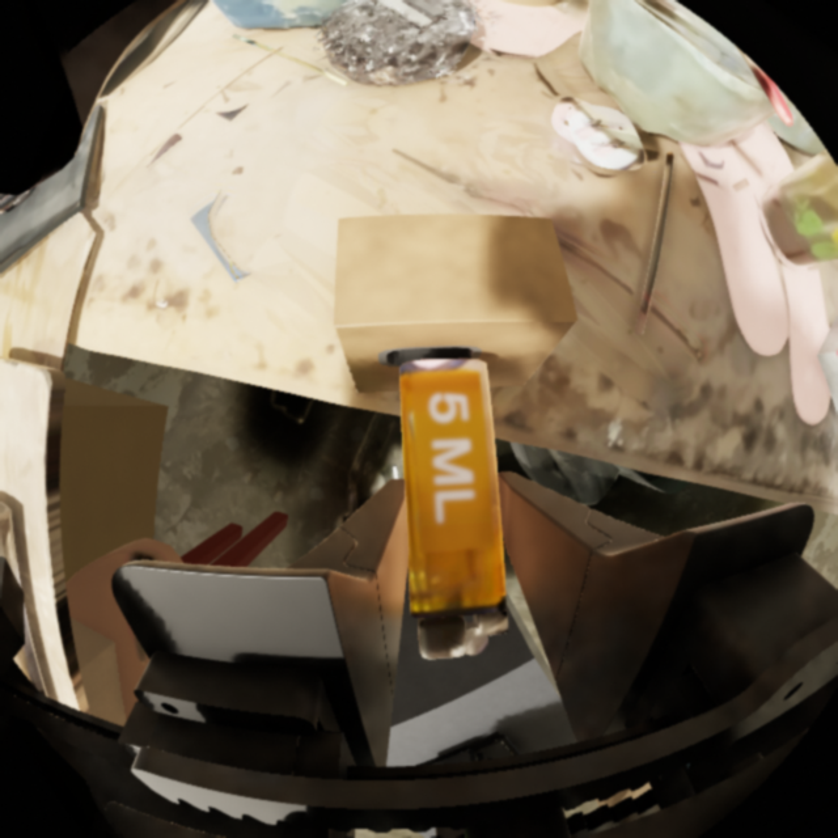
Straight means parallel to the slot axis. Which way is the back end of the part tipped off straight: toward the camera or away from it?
The back end is tipped toward the camera.

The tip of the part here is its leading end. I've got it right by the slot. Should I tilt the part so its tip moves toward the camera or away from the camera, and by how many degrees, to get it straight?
Tip toward the camera, 2°

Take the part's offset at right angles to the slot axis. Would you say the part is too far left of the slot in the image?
No

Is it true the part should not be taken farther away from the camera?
No

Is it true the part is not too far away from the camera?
Yes
